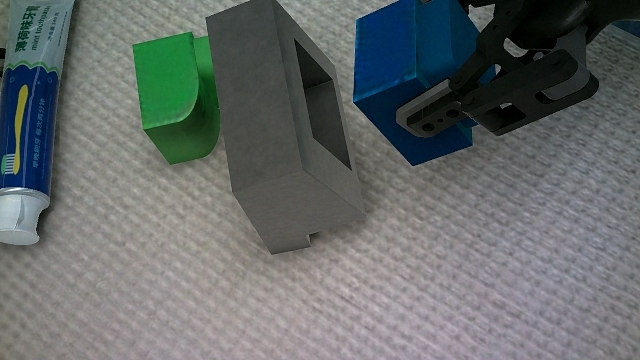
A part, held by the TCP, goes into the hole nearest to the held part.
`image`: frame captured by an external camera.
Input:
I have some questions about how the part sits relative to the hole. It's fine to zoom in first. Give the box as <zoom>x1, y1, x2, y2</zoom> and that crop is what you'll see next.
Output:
<zoom>230, 0, 520, 290</zoom>
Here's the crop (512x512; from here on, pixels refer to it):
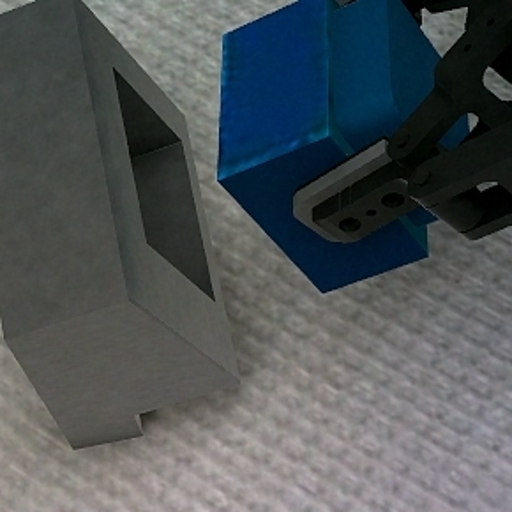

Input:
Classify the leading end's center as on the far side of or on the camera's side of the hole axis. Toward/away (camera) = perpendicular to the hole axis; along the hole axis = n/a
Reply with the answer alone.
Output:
camera's side

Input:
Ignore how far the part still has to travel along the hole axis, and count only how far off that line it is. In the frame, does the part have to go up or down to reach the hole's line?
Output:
It has to go up in the frame.

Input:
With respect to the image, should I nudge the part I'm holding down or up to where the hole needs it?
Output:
up

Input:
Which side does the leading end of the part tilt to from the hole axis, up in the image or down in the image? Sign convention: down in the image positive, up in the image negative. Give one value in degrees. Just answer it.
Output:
3.1

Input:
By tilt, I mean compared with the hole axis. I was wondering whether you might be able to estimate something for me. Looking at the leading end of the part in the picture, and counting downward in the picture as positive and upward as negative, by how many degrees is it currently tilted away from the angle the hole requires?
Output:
+3.1°

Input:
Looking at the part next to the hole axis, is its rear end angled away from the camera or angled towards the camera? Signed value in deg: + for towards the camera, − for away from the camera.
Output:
11.8

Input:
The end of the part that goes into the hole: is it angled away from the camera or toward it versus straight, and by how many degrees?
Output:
Away from the camera, 11.8°

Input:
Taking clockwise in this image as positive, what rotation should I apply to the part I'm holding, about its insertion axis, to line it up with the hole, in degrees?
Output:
-20.0°

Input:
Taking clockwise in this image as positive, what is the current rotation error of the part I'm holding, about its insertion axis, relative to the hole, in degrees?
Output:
+20.0°

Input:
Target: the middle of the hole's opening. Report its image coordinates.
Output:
(165, 188)

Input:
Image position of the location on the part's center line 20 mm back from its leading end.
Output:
(327, 143)

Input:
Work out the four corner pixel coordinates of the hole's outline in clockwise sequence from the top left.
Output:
(112, 65), (182, 140), (215, 302), (146, 243)

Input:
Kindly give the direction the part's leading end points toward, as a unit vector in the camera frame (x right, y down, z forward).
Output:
[-0.83, 0.30, 0.47]

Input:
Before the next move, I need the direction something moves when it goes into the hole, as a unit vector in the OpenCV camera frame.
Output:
[-0.92, 0.29, 0.28]

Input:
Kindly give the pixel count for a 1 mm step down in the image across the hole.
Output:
2.9

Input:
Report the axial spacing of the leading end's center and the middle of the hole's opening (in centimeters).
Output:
4.16

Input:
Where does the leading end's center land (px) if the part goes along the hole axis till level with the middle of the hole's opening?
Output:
(153, 204)

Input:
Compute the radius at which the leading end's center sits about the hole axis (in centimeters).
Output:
2.17
